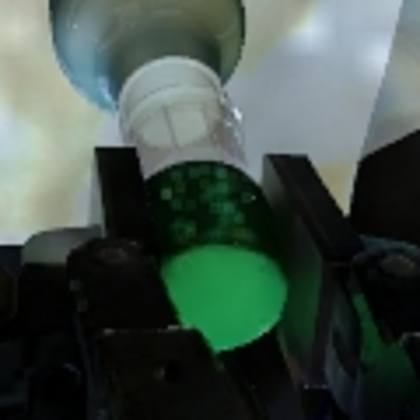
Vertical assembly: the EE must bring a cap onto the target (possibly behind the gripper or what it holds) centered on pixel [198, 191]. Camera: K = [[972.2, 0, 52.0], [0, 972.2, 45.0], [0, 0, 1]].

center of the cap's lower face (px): [194, 217]
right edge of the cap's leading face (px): [266, 199]
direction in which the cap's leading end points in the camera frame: [-0.03, -0.48, 0.88]
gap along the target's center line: 12 mm
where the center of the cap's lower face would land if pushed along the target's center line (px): [183, 177]

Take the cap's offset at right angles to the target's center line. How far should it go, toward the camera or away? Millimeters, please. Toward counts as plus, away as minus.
-4 mm

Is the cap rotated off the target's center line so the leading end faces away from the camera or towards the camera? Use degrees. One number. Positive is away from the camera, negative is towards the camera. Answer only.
-1

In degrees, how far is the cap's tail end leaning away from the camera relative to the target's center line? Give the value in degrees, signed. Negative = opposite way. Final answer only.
1

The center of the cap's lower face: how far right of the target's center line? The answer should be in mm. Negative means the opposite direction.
-2
